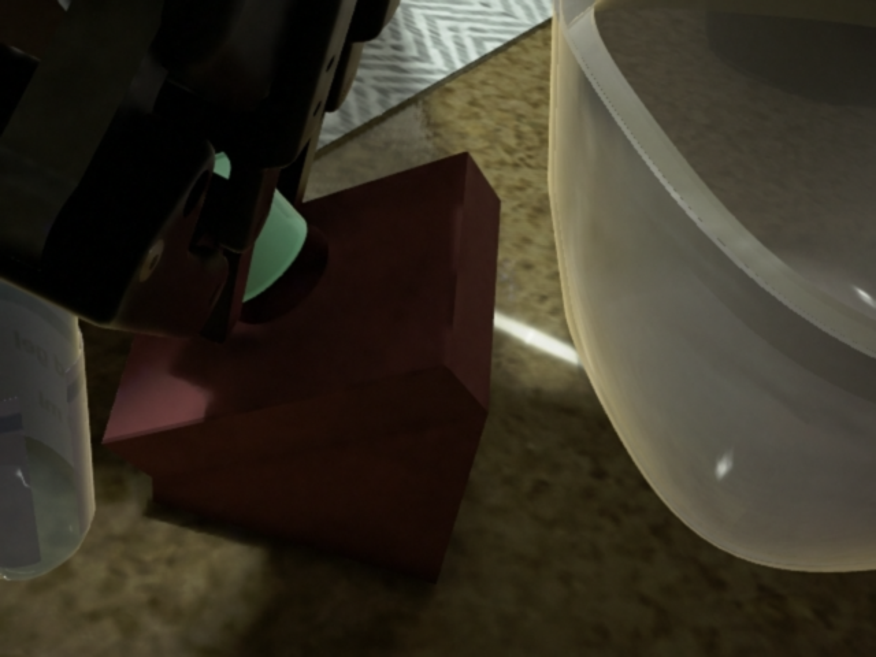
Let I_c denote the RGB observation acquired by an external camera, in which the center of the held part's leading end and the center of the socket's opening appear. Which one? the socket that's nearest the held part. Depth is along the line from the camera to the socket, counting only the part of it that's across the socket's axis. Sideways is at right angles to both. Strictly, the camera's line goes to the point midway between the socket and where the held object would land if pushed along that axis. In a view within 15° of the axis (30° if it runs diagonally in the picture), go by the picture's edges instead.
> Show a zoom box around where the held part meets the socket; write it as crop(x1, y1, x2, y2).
crop(140, 170, 380, 410)
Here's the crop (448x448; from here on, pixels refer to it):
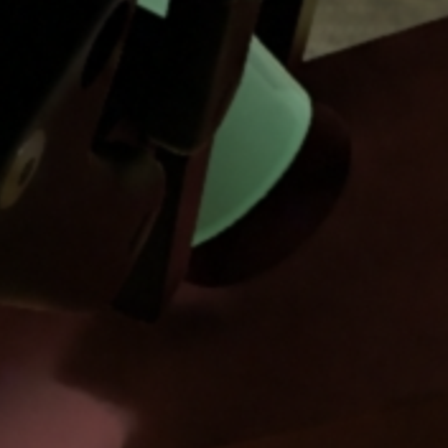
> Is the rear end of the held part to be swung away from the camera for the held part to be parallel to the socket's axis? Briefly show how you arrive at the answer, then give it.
If it were straight, the held part would be seen about 55° from end-on
It's seen about 67° from end-on
Its rear end leans 67 - 55 = 12° away from the camera, so its leading end points toward the camera
So: No
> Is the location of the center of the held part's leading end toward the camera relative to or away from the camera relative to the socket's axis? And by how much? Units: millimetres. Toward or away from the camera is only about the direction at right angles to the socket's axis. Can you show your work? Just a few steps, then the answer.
Leading end at (228, 170), socket at (254, 191)
Gap along the axis ≈ 7.0 mm
Pushed straight in, it lands at (264, 206)
Its miss has a component of 17.6 px toward the camera
Scale that way ≈ 5.25 px/mm
Offset = 17.6 / 5.25 = 3.4 mm
So: Toward, 3.4 mm
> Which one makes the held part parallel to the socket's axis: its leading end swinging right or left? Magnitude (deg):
0°
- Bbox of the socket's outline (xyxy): [160, 100, 351, 287]
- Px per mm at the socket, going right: 8.7
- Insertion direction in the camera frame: [0.46, 0.54, 0.70]
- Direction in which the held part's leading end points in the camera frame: [0.57, 0.63, 0.53]
